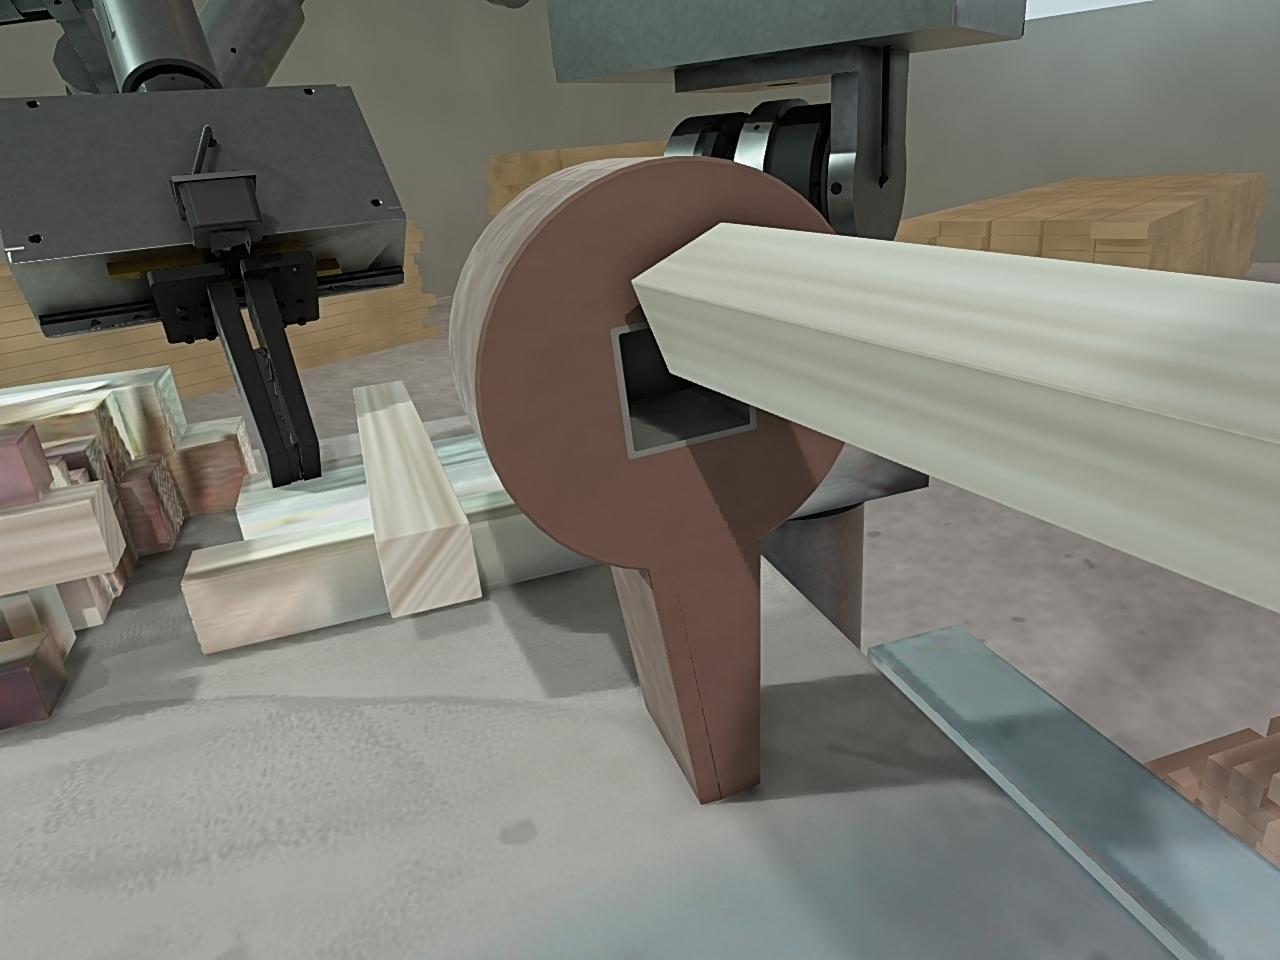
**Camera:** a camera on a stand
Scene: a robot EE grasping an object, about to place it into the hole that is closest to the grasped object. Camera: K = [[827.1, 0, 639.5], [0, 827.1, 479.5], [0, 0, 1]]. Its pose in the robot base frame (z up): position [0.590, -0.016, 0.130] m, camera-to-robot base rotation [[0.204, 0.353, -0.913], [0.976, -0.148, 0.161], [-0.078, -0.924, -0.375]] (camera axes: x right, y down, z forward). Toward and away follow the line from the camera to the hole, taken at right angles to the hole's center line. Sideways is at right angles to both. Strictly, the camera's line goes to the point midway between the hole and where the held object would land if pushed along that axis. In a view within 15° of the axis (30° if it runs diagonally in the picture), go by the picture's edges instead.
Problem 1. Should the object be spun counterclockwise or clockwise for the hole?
Clockwise

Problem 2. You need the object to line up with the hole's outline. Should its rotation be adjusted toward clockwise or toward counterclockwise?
It should be adjusted toward clockwise.

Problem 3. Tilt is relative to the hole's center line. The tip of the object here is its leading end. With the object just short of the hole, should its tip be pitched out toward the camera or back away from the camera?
Back away from the camera

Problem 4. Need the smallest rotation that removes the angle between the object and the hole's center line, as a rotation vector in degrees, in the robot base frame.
[0, -2, -12]

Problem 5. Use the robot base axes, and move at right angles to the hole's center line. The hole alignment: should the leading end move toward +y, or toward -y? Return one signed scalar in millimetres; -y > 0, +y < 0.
0

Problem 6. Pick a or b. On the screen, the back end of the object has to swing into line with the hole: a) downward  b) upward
a

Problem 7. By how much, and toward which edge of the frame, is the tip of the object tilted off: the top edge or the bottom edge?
5° toward the bottom edge

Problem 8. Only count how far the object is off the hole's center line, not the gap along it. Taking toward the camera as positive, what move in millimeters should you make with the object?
-8 mm

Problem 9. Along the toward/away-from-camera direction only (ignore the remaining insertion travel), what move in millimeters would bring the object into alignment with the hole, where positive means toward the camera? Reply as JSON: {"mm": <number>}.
{"mm": -8}

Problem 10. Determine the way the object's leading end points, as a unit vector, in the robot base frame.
[-0.95, -0.32, 0.03]

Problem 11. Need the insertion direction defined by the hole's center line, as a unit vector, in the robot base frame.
[-0.99, -0.12, 0.00]

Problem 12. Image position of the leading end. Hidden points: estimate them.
(695, 298)

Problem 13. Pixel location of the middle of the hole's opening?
(687, 381)

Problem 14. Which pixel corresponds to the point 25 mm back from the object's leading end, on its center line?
(801, 325)

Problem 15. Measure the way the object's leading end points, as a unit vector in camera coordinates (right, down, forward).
[-0.50, -0.31, 0.80]

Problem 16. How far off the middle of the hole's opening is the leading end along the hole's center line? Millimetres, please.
6 mm

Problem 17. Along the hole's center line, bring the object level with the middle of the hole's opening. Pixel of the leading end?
(680, 293)
